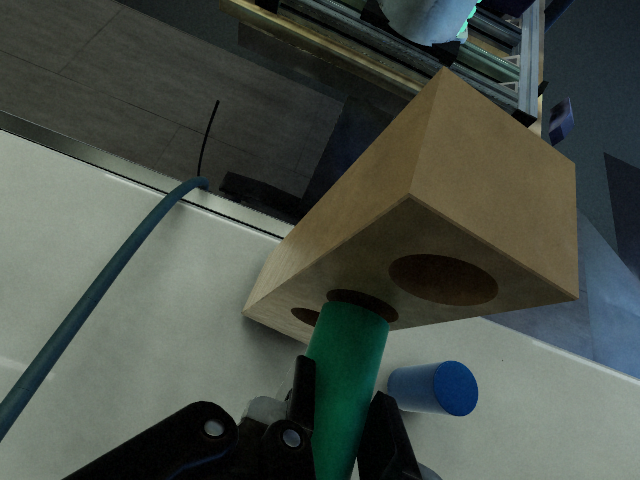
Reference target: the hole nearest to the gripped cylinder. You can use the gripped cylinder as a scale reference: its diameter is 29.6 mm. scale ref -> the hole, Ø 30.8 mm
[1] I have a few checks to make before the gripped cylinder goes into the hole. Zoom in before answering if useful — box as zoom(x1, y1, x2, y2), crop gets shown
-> zoom(260, 250, 490, 480)
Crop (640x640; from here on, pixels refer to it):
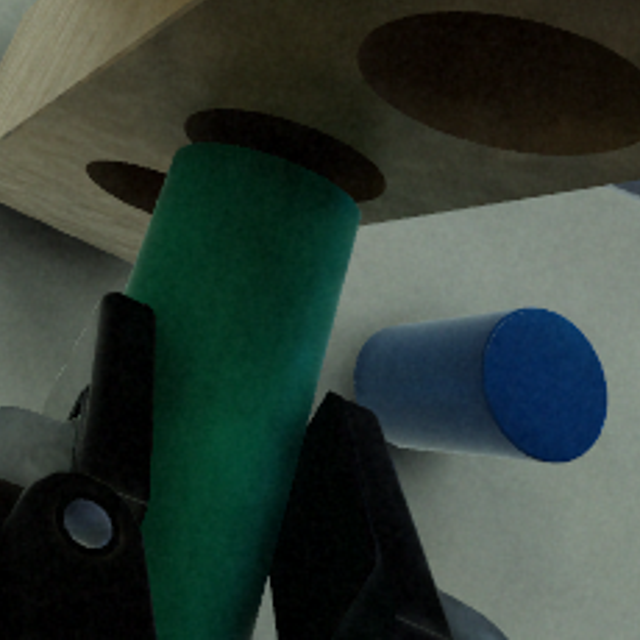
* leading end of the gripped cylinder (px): (266, 184)
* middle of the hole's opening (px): (282, 158)
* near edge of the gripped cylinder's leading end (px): (275, 154)
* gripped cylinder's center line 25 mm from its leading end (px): (215, 348)
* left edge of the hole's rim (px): (184, 126)
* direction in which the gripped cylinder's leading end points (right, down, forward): [0.34, -0.82, 0.46]
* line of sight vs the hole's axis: 70°
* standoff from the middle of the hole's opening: 2.6 mm
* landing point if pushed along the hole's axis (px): (271, 168)

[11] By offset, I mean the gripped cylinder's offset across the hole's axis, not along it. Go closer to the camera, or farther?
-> Closer.

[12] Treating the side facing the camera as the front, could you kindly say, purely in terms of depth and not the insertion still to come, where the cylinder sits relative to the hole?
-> Behind it
